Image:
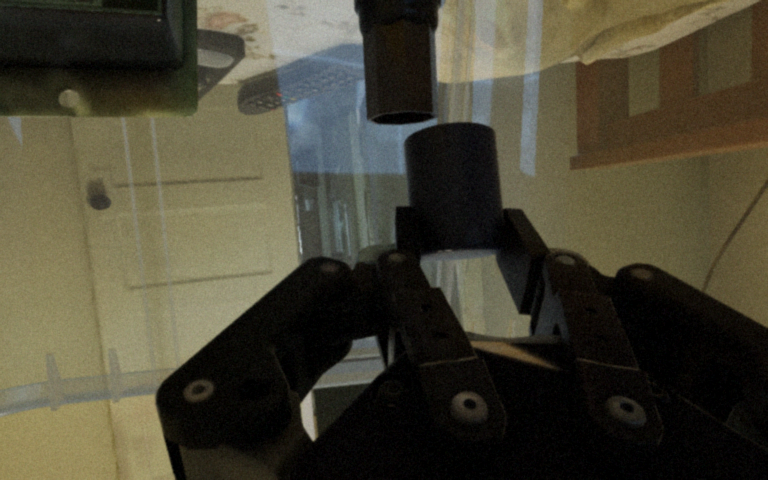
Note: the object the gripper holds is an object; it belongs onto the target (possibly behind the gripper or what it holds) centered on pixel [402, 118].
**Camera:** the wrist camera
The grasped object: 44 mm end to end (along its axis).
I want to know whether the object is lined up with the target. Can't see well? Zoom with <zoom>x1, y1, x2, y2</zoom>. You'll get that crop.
<zoom>310, 0, 610, 300</zoom>
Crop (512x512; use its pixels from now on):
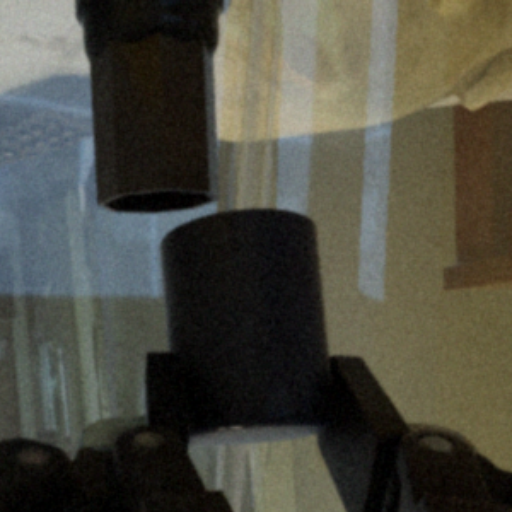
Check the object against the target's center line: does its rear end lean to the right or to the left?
Right
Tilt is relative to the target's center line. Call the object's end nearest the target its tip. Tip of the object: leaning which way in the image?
Left
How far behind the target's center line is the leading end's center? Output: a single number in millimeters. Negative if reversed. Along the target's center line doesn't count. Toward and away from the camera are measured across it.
-11
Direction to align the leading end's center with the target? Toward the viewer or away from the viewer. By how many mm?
Away, 11 mm
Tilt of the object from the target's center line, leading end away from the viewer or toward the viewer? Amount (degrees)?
Away, 13 deg
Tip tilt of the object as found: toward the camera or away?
As found, the tip is tilted 13° away from the camera.
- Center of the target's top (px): (158, 202)
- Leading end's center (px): (237, 240)
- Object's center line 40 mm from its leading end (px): (253, 417)
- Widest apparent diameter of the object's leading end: 158 px
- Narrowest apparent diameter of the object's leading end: 56 px
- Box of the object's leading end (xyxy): [159, 208, 316, 266]
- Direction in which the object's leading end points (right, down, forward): [-0.06, -0.99, 0.16]
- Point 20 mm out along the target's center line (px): (162, 287)
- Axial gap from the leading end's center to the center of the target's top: 11 mm
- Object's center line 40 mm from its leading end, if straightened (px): (245, 419)
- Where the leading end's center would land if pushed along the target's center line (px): (234, 187)
